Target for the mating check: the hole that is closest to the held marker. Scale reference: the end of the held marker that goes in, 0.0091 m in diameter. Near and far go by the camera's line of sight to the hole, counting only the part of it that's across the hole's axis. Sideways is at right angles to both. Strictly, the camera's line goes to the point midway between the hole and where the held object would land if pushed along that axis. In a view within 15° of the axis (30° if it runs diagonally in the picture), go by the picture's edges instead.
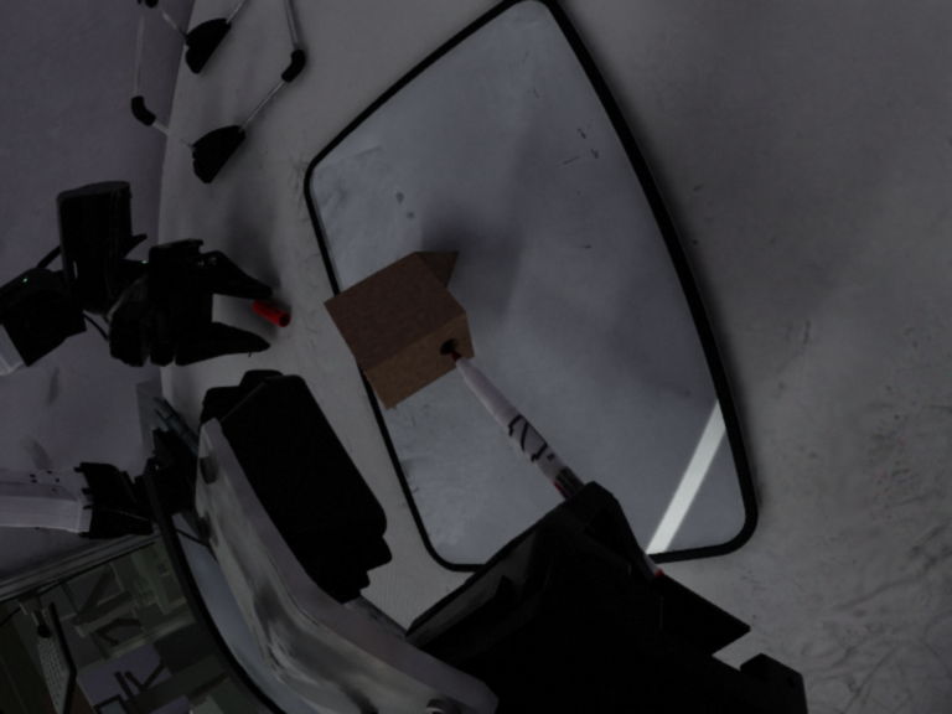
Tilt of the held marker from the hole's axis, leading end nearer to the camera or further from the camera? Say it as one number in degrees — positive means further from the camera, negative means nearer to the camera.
-3
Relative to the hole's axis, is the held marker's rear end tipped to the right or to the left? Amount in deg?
Right, 2°
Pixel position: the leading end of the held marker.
(451, 351)
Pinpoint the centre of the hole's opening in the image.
(449, 346)
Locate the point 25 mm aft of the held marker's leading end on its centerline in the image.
(486, 391)
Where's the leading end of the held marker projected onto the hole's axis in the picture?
(452, 350)
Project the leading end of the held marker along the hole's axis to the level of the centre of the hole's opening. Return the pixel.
(448, 347)
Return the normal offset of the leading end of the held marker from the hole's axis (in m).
0.001 m
